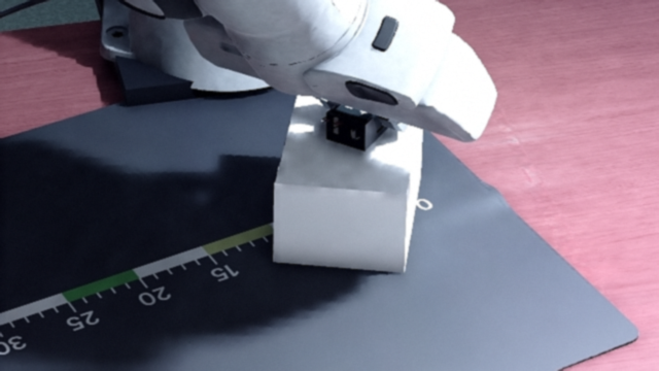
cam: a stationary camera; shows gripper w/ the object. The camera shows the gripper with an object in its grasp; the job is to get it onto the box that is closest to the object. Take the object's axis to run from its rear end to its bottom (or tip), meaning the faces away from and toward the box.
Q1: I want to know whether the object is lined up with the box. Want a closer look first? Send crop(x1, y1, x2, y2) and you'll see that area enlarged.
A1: crop(260, 0, 590, 330)
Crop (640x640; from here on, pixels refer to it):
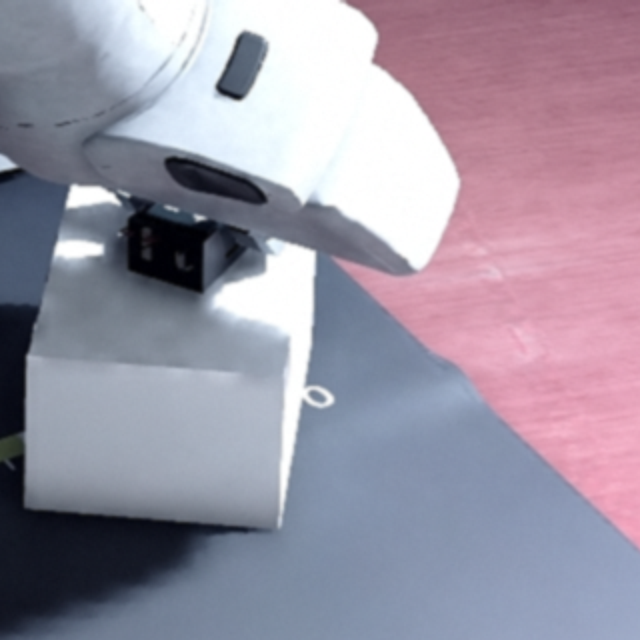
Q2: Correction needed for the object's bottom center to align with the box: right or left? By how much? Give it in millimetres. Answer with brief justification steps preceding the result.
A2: Bottom at (205, 242), box at (175, 273)
Gap along the axis ≈ 1.9 mm
Pushed straight on, it lands at (205, 247)
Its miss has a component of 29.6 px right
Scale that way ≈ 2.99 px/mm
Offset = 29.6 / 2.99 = 9.9 mm
=> 9.9 mm left
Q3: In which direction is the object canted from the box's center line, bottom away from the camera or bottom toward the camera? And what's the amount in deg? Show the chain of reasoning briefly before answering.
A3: If it were straight, the object would be seen about 56° from end-on
It's seen about 57° from end-on
Its rear end leans 57 - 56 = 1° away from the camera, so its bottom points toward the camera
=> 1° toward
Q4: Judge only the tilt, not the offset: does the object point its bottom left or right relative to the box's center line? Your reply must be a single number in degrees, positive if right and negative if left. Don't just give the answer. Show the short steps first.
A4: Bottom at (205, 242)
10 mm back along its center line: (205, 217)
If it were straight, that would be at (205, 218)
The difference has a component of 0.2 px left
At about 2.99 px/mm, that's 0.2 / 2.99 = 0.1 mm
Its rear end leans asin(0.1 / 10) = 1° that way, so its bottom points right
=> 1
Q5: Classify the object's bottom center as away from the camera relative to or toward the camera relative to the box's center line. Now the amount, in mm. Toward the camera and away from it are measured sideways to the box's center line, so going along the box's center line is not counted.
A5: 15.9 mm away
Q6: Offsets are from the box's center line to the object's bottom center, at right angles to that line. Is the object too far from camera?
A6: Yes
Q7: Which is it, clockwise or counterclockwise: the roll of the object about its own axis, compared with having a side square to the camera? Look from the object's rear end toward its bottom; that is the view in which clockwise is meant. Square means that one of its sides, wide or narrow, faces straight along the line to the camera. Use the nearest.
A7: clockwise
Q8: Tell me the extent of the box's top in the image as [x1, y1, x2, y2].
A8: [25, 176, 318, 377]
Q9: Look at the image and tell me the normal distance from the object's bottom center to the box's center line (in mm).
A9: 18.7
